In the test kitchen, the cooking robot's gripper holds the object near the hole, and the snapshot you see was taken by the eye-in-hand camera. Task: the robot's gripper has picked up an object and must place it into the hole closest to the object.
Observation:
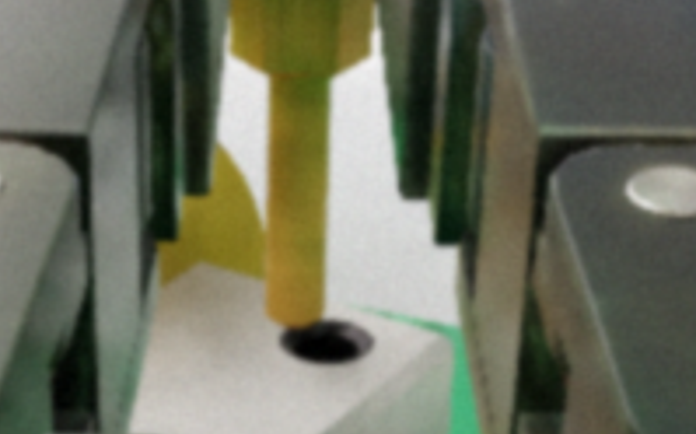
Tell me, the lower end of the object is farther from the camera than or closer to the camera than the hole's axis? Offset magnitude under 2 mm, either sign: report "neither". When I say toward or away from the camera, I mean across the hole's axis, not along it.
closer
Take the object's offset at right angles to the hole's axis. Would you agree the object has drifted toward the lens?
Yes
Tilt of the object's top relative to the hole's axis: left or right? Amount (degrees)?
0°
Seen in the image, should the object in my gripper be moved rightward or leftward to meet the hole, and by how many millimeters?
Rightward, 2.7 mm
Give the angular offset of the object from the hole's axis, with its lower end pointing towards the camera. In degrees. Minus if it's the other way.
+2
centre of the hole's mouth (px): (326, 341)
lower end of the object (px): (294, 320)
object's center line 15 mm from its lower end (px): (298, 151)
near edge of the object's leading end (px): (293, 333)
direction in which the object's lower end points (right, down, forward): [0.01, 0.91, 0.41]
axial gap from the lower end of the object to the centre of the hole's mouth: 3.4 mm
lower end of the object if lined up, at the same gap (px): (327, 305)
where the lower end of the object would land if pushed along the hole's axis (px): (293, 355)
